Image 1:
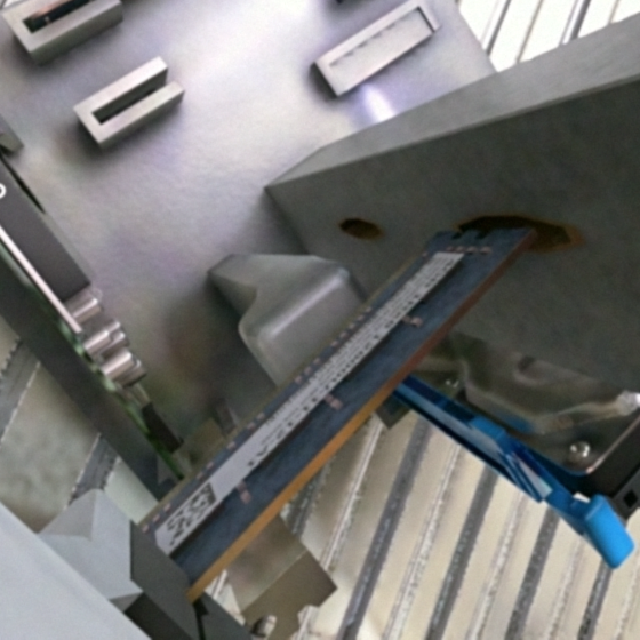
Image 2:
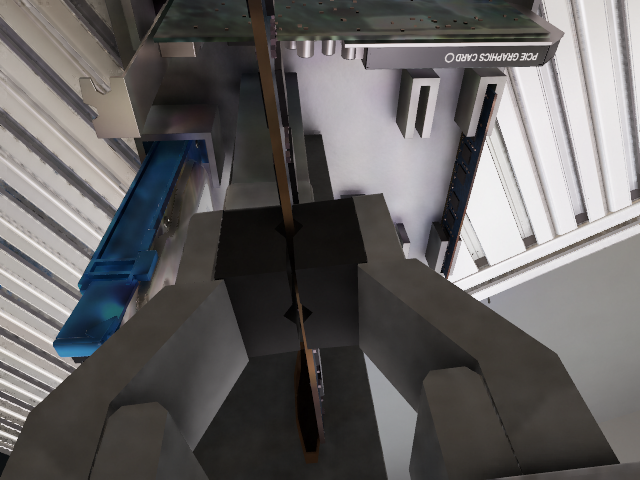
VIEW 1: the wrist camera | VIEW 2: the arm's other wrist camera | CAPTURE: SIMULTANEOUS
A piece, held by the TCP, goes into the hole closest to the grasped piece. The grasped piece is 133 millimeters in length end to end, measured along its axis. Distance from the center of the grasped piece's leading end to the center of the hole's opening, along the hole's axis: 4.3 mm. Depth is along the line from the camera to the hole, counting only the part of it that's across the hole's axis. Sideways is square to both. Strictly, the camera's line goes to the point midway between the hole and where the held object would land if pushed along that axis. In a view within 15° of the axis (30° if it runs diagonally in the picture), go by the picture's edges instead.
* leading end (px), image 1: [482, 233]
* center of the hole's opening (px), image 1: [506, 232]
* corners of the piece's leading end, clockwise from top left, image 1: [437, 231], [534, 228], [539, 235], [441, 236]
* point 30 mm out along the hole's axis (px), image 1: [364, 350]
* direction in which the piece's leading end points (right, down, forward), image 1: [0.69, -0.64, 0.34]
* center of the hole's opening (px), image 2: [307, 395]
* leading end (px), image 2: [318, 391]
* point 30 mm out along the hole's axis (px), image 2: [307, 331]
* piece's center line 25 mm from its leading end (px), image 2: [311, 340]
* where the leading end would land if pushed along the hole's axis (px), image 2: [318, 399]
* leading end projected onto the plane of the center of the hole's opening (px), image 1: [501, 217]

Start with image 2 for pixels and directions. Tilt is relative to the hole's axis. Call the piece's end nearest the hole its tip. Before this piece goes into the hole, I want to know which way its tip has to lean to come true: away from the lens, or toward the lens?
Toward the lens

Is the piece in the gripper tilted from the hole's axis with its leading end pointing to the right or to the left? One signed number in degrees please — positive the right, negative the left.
5

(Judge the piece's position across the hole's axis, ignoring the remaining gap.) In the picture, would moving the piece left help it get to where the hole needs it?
Yes

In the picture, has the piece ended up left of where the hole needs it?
No

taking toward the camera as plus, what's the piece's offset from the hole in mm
+1.2 mm

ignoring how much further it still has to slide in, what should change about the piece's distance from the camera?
make it farther

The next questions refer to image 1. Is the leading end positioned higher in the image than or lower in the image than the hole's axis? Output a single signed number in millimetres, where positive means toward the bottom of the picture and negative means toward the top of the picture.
-2.4

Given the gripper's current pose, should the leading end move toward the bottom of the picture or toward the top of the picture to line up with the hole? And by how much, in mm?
2.4 mm down
